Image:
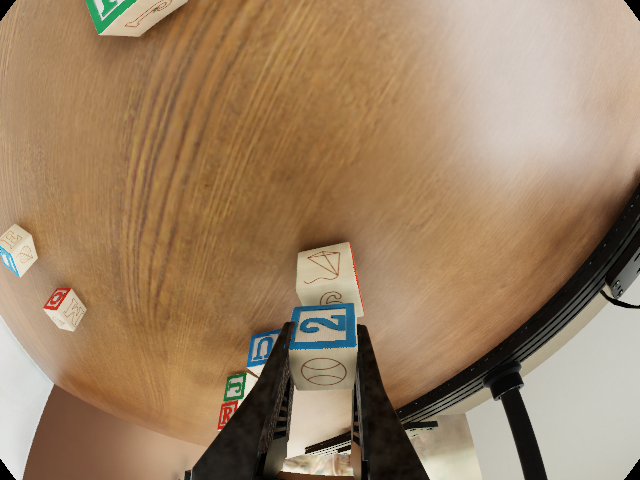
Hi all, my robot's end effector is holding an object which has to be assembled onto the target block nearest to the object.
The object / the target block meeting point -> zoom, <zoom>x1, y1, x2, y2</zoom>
<zoom>210, 230, 390, 410</zoom>
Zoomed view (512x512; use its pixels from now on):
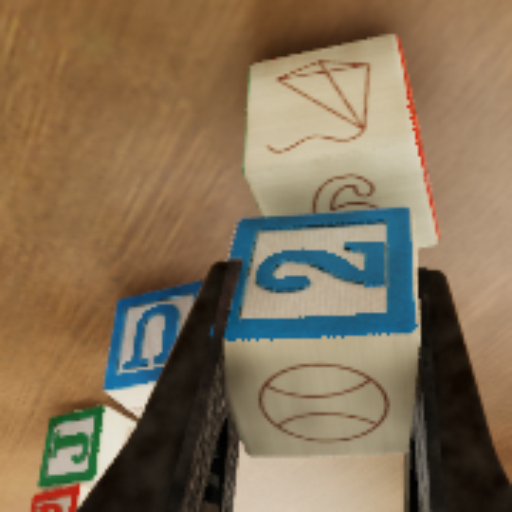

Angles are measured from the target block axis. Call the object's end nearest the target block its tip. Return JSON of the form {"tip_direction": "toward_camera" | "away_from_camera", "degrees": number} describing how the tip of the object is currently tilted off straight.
{"tip_direction": "away_from_camera", "degrees": 13}

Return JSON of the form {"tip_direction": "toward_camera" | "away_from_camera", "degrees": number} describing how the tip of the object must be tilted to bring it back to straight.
{"tip_direction": "toward_camera", "degrees": 13}

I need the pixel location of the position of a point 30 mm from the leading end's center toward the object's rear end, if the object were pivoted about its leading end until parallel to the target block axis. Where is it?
(342, 425)

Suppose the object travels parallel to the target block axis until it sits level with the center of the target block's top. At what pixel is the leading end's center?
(332, 245)

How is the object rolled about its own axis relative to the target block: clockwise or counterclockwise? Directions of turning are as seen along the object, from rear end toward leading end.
Clockwise

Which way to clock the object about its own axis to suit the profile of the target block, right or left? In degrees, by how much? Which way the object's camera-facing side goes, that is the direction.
Left, 6°

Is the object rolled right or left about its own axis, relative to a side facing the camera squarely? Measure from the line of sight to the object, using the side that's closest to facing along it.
Left

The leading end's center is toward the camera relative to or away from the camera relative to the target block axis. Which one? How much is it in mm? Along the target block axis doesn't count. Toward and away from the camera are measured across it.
Away, 9.0 mm

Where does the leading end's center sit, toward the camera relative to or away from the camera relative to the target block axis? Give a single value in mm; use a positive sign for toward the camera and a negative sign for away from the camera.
-9.0

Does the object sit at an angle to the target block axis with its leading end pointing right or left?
Right

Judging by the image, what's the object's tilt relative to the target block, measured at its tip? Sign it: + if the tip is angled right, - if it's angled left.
5°

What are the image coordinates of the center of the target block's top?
(347, 213)
